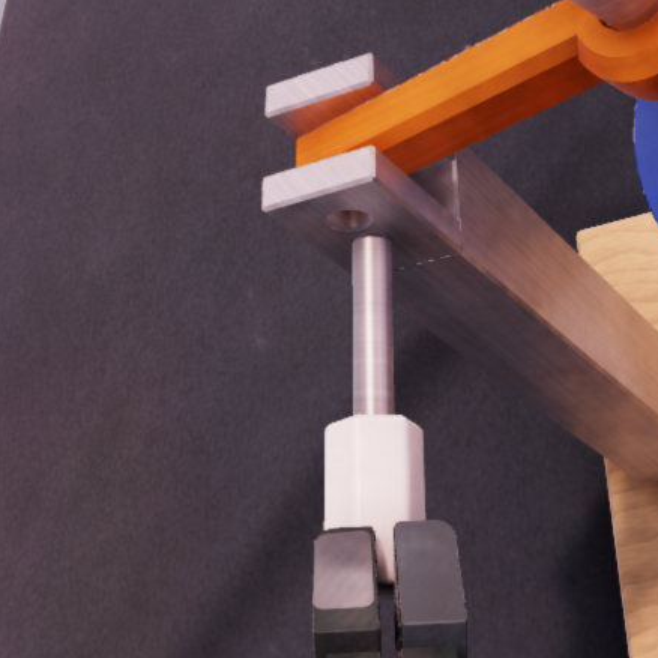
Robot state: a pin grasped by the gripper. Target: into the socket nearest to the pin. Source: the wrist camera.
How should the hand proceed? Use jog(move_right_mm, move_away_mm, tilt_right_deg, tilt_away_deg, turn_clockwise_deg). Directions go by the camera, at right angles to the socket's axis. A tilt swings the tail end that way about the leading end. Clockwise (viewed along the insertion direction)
jog(-3.5, -4.1, 0, -4, 0)
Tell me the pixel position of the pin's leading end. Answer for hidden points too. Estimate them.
(371, 238)
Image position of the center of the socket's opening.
(349, 220)
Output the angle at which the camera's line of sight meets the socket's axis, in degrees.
64°
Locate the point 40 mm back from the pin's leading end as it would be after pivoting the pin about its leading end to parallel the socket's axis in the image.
(375, 508)
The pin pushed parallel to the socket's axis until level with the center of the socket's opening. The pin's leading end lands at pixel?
(371, 231)
